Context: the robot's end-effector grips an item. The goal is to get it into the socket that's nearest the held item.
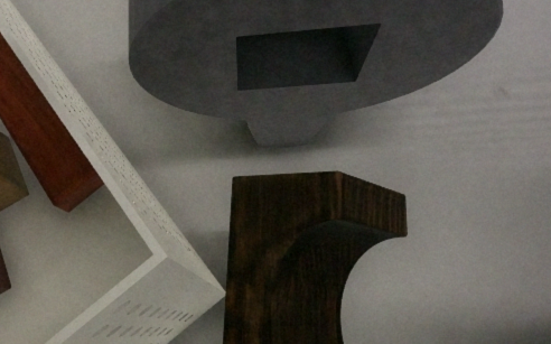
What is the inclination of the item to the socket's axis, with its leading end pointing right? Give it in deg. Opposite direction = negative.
9
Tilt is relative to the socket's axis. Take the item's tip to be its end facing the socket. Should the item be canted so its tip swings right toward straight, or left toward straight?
Left
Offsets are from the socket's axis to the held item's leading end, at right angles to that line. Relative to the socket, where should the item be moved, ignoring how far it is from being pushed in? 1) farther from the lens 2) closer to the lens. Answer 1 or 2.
2
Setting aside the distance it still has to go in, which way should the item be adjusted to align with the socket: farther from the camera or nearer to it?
Nearer
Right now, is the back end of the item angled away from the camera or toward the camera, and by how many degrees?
Away from the camera, 3 degrees
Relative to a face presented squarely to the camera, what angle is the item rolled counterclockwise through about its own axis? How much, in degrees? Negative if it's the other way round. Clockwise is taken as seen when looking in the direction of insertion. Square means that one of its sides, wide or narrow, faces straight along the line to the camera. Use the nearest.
33
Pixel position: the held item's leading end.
x=317, y=184
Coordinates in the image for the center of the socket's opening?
x=300, y=61
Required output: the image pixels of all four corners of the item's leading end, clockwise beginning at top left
x=231, y=175, x=339, y=170, x=406, y=194, x=300, y=195
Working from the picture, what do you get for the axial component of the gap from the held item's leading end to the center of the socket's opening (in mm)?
29.3 mm
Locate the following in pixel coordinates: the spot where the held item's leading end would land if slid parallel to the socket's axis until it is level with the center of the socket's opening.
x=300, y=75
